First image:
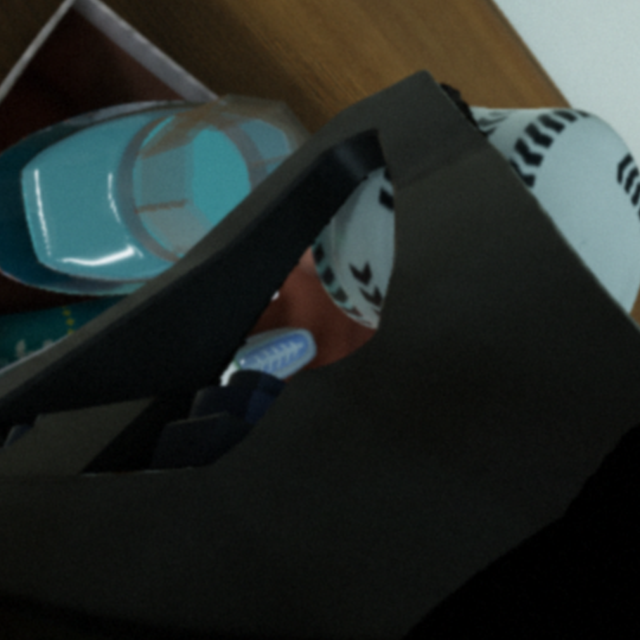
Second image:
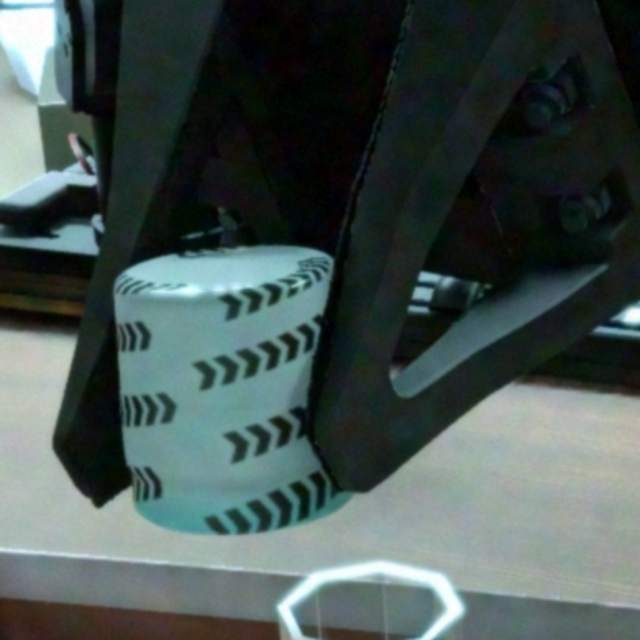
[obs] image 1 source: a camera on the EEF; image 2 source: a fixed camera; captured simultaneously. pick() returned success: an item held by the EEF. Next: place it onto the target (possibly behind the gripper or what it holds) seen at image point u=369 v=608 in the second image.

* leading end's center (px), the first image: (398, 222)
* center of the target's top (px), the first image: (256, 175)
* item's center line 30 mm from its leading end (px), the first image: (558, 239)
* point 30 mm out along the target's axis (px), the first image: (371, 151)
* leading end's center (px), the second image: (247, 499)
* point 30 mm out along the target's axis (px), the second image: (357, 417)
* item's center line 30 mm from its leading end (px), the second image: (227, 293)
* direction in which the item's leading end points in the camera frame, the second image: [0.08, 0.95, 0.30]
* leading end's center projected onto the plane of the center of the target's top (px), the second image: (256, 600)
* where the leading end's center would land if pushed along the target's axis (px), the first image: (336, 227)

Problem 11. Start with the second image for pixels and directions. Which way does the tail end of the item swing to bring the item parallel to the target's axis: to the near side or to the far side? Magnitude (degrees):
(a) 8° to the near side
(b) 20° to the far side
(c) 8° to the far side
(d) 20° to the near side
a

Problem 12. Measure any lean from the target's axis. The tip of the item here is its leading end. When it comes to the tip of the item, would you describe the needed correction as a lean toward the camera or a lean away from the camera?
Away

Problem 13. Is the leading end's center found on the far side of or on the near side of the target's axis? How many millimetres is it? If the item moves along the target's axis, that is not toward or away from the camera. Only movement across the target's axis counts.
far side, 4.8 mm

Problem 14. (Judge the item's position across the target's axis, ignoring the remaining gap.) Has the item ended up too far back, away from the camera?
Yes

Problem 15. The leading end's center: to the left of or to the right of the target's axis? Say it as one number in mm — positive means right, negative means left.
-16.2

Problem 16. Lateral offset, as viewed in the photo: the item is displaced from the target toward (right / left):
Left
